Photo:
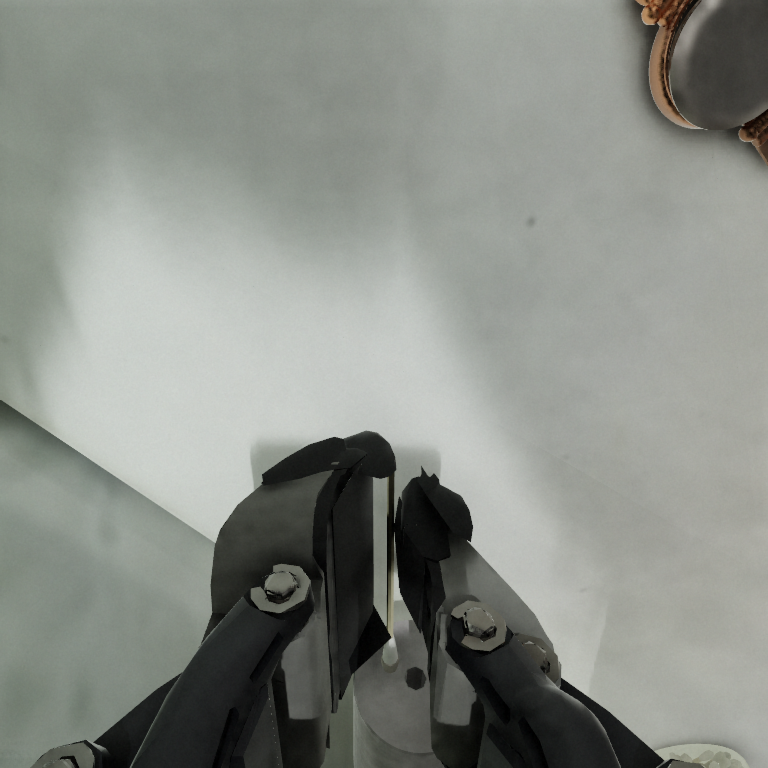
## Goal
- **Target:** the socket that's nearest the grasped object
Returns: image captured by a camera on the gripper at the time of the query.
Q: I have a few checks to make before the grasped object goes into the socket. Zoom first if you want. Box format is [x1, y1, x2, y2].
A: [310, 590, 450, 730]
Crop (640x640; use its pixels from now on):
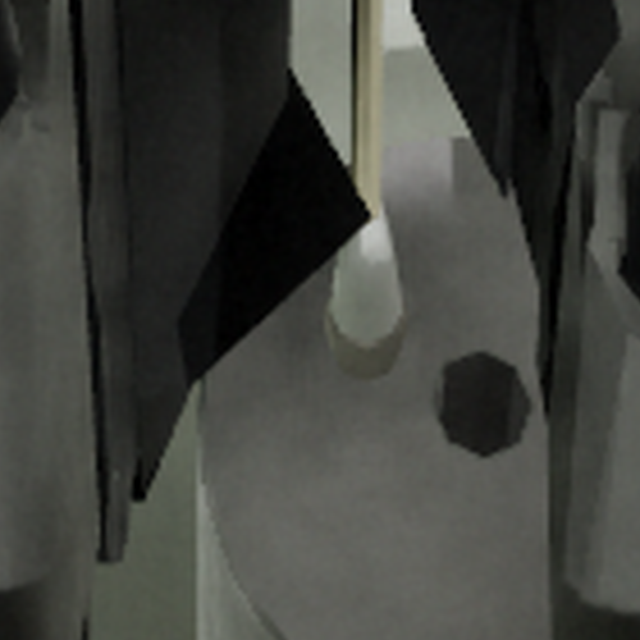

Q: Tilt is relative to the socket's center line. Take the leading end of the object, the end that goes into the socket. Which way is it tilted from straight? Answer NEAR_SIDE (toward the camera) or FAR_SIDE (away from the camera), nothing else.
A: NEAR_SIDE

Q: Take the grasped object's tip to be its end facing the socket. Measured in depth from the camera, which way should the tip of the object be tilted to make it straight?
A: Away from the camera

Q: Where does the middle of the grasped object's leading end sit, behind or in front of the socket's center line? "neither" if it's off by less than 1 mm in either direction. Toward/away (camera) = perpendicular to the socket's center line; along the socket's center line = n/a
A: In front

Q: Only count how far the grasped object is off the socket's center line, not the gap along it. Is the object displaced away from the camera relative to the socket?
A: No

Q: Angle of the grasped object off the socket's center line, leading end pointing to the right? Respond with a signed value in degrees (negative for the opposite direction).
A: 4

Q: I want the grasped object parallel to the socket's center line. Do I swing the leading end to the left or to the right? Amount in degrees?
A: 4 degrees left

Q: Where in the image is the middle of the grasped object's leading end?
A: (365, 367)

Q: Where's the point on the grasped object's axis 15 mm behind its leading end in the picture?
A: (366, 184)

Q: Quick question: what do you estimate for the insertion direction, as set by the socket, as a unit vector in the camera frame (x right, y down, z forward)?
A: [-0.03, 0.88, 0.47]

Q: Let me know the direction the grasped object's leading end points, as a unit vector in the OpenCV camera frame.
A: [0.00, 0.97, 0.24]

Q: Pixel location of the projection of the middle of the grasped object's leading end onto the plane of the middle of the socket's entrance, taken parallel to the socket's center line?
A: (363, 407)

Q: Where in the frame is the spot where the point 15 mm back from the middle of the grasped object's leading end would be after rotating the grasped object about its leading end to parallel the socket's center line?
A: (374, 235)
